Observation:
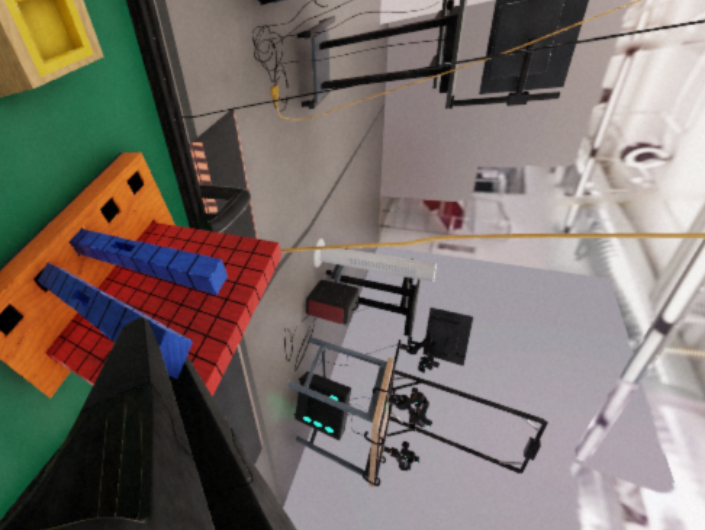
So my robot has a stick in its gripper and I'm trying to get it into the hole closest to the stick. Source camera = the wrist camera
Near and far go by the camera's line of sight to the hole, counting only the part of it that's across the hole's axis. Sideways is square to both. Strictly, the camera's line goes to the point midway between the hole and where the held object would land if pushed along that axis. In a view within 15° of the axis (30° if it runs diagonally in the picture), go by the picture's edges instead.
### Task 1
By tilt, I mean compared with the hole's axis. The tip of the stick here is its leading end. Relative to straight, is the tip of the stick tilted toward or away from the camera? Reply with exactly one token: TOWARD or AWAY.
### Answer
AWAY
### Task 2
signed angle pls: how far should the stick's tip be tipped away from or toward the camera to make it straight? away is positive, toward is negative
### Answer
-15°
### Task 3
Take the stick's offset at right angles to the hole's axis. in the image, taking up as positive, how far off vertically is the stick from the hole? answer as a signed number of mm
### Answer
+2.4 mm
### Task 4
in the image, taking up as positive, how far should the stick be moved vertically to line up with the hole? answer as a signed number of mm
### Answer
-2.4 mm
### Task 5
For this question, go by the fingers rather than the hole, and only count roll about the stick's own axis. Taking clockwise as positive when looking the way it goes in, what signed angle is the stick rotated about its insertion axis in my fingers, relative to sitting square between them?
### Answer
-9°
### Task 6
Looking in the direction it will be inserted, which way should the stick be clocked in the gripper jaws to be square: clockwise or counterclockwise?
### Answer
Clockwise
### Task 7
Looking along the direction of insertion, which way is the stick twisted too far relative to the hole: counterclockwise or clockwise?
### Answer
counterclockwise
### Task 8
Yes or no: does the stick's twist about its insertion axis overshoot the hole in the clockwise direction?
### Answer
No
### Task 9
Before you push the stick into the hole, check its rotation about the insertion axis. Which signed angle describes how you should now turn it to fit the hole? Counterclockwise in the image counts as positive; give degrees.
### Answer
-22°
